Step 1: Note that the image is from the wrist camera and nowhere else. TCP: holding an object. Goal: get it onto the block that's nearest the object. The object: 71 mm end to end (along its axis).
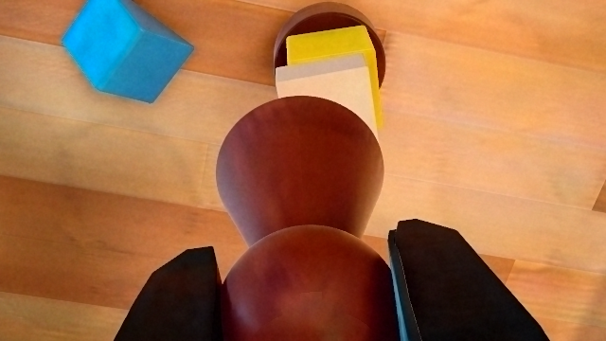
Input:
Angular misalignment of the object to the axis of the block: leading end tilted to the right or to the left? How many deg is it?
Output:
Left, 1 deg

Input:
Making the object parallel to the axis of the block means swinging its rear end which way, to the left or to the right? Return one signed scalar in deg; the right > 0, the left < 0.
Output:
-1

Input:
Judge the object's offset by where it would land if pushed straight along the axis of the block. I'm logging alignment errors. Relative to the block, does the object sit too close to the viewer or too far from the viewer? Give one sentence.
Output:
It sits too close to the viewer.

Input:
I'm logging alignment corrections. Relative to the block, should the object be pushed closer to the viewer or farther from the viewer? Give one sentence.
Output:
It should be pushed farther from the viewer.
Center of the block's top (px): x=329, y=117
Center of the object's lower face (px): x=300, y=172
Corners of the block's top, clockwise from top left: x=274, y=82, x=369, y=65, x=380, y=150, x=291, y=166
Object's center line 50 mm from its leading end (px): x=311, y=302
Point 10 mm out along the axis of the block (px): x=331, y=130
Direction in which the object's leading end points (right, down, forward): [-0.04, -0.44, 0.89]
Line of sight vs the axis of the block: 23 deg
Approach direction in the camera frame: [-0.03, -0.46, 0.89]
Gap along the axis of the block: 53 mm
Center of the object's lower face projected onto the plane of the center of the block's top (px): x=294, y=91
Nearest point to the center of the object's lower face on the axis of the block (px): x=343, y=204
